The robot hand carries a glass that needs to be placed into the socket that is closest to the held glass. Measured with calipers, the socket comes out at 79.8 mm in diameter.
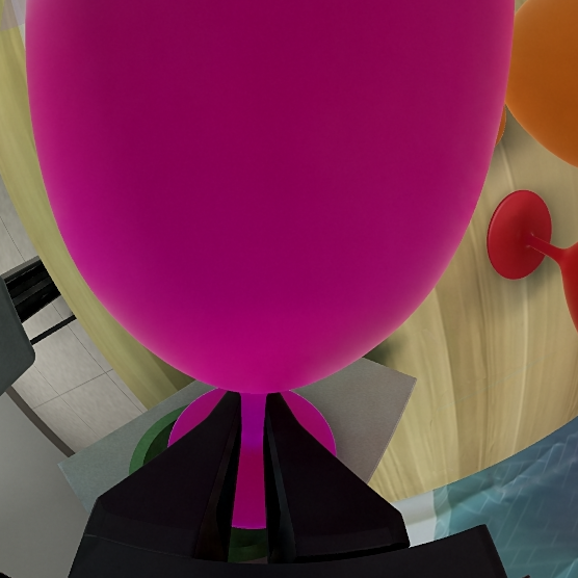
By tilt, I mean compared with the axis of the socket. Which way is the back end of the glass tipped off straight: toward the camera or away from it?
The back end is tipped toward the camera.
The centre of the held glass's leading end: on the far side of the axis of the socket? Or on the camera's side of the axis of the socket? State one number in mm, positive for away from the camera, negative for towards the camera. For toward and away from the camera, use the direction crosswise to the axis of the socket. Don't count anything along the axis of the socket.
5.3
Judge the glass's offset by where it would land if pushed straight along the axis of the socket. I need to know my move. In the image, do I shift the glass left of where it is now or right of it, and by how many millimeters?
Left of it, 11.0 mm
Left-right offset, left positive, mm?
-11.0 mm
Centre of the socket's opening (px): (228, 467)
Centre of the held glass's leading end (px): (251, 448)
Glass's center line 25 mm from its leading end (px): (252, 422)
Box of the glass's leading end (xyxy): [168, 384, 335, 528]
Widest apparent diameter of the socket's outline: 174 px
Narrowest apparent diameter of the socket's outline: 141 px
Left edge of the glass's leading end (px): (168, 447)
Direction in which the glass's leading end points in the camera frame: [-0.04, 0.83, 0.56]
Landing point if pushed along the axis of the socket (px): (251, 457)
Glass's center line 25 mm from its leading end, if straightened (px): (252, 413)
